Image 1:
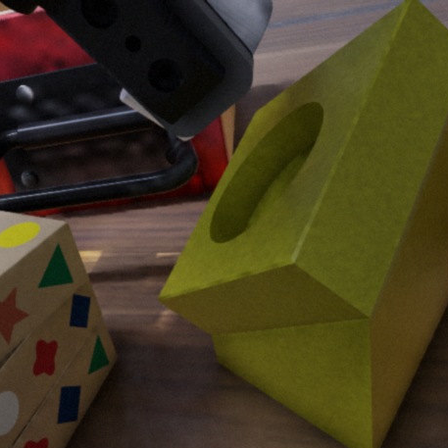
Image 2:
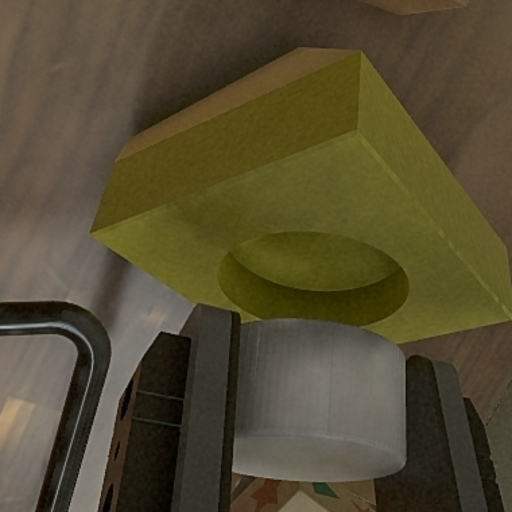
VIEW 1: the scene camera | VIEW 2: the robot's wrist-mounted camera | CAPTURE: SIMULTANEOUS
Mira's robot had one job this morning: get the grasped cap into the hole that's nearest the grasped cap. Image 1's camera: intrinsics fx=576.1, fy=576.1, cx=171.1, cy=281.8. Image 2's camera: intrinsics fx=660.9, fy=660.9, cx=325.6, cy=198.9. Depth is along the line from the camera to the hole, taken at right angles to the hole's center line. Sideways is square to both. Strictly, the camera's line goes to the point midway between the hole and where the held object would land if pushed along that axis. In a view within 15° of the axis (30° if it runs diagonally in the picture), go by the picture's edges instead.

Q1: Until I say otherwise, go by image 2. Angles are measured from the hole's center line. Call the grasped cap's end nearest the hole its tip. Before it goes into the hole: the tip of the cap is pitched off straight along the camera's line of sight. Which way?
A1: Toward the lens
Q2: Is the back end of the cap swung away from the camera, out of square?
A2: Yes
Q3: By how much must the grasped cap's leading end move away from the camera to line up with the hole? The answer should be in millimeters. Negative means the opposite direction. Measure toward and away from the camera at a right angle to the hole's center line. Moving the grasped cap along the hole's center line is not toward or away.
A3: 13
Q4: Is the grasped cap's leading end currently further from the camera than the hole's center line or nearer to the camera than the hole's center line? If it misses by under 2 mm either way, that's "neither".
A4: Nearer
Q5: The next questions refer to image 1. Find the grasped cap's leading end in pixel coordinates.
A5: (224, 73)
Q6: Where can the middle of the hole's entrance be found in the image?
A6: (262, 173)
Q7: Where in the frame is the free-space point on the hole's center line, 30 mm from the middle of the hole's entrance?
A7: (167, 100)
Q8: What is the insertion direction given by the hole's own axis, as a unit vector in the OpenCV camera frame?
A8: [0.80, 0.53, 0.28]
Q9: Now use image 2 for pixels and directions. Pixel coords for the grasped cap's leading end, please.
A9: (305, 357)
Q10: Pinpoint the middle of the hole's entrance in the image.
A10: (312, 286)
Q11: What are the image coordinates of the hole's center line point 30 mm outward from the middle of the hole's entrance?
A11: (300, 420)
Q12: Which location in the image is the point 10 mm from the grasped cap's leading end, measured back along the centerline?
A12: (302, 411)
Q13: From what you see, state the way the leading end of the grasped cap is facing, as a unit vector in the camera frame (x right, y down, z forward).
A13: [0.05, -0.84, 0.55]
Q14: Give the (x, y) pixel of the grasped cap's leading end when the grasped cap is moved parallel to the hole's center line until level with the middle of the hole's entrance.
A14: (315, 254)
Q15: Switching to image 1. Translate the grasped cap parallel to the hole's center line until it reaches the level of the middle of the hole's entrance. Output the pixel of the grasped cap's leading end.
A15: (295, 130)
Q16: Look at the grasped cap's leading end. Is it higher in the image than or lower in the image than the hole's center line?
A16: Higher
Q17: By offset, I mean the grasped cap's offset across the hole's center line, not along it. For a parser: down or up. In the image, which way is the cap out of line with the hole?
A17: up
